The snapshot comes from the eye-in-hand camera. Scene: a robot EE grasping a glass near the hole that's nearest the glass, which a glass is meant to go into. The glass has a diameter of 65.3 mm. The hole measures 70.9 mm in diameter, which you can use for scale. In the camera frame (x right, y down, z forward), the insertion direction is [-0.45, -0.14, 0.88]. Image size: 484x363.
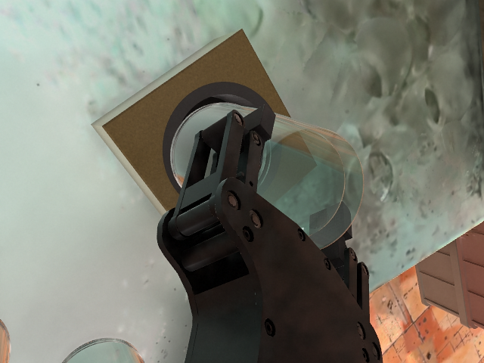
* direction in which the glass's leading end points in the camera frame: [-0.38, -0.20, 0.90]
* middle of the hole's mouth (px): (226, 148)
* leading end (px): (220, 154)
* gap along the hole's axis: 1.06 cm
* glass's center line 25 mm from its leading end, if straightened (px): (237, 158)
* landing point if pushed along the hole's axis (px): (213, 153)

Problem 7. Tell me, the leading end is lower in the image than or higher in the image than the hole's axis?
lower

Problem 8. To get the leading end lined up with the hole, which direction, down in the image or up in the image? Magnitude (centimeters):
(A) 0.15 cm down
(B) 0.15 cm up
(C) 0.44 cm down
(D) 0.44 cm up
D
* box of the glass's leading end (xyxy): [169, 102, 265, 203]
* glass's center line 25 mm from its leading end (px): (234, 160)

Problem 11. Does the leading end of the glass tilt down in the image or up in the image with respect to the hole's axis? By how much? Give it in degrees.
4° up
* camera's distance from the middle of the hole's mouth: 28.3 cm
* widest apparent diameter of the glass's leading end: 102 px
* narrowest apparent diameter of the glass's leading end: 95 px

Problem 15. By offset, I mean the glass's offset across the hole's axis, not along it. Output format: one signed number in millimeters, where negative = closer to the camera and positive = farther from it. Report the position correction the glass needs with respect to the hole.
8.5

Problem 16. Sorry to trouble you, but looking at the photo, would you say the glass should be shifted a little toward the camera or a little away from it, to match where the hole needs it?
away

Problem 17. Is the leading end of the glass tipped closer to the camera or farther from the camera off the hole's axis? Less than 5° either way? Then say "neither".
neither
